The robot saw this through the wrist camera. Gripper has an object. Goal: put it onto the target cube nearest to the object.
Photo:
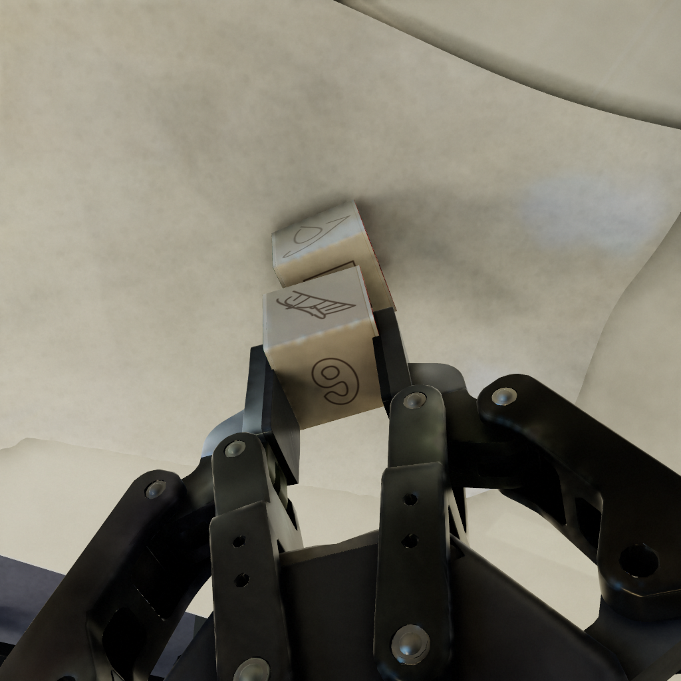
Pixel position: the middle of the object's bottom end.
x=325, y=319

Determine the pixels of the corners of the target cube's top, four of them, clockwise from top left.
x=272, y=267, x=365, y=229, x=397, y=312, x=310, y=346

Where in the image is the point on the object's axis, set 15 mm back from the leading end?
x=329, y=347

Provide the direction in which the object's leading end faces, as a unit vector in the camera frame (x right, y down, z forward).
[-0.10, -0.54, 0.83]

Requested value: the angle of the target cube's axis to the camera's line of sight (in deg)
26°

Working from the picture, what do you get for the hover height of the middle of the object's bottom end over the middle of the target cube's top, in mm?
5.6 mm

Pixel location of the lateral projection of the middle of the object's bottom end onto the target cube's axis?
x=338, y=298

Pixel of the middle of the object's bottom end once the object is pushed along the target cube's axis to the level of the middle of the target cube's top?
x=323, y=311

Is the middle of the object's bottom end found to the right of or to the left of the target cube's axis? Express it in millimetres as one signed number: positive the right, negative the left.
-5.2

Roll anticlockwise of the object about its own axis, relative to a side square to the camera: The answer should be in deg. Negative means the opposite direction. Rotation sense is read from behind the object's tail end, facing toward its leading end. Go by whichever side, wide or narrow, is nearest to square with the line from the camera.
9

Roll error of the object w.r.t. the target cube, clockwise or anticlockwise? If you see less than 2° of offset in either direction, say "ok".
Clockwise

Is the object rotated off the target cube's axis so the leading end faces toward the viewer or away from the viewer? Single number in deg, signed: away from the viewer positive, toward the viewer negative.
-4

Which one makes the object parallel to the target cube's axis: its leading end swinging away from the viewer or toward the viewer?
Away

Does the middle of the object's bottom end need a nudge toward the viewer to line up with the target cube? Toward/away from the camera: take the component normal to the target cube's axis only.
Yes

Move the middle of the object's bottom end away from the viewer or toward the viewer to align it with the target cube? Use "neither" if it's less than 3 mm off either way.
Toward

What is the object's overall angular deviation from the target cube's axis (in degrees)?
4°
